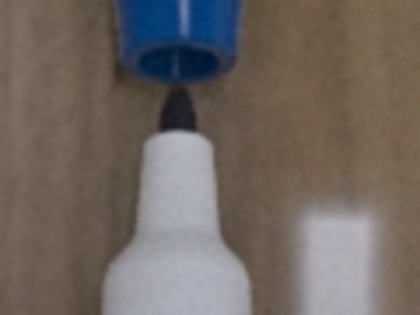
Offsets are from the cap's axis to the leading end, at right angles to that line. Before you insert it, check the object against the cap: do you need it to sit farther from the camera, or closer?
Closer
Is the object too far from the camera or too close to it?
Too far from the camera, by 2 mm.
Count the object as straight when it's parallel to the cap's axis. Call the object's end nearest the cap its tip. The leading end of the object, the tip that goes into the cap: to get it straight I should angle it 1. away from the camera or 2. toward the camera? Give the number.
2
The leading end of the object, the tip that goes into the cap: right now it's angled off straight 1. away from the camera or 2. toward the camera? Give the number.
1
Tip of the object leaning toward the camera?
No
